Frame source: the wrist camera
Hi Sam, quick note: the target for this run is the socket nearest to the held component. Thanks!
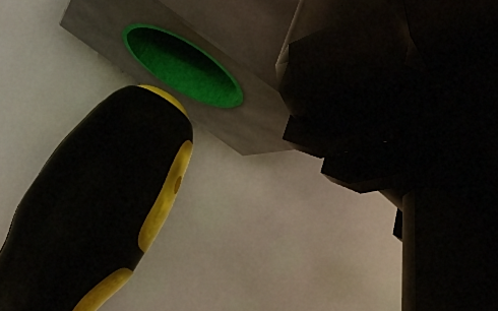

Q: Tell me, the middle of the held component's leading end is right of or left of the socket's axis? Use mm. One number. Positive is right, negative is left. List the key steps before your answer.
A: Leading end at (166, 95), socket at (180, 67)
Gap along the axis ≈ 7.9 mm
Pushed straight in, it lands at (185, 66)
Its miss has a component of 4.0 px right
Scale that way ≈ 4.65 px/mm
Offset = 4.0 / 4.65 = 0.9 mm
=> 0.9
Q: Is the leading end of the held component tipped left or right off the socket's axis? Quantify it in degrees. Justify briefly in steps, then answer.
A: Leading end at (166, 95)
30 mm back along its center line: (87, 219)
If it were straight, that would be at (87, 219)
The difference has a component of 0.9 px left
At about 5.15 px/mm, that's 0.9 / 5.15 = 0.2 mm
Its back end leans asin(0.2 / 30) = 0° that way
=> 0°
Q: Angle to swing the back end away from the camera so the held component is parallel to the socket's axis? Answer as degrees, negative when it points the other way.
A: -1
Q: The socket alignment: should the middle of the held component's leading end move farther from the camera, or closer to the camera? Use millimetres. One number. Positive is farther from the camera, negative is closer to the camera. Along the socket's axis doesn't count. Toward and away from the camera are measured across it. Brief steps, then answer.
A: Leading end at (166, 95), socket at (180, 67)
Gap along the axis ≈ 7.9 mm
Pushed straight in, it lands at (185, 66)
Its miss has a component of 4.2 px closer to the camera
Scale that way ≈ 1.65 px/mm
Offset = 4.2 / 1.65 = 2.5 mm
=> 2.5
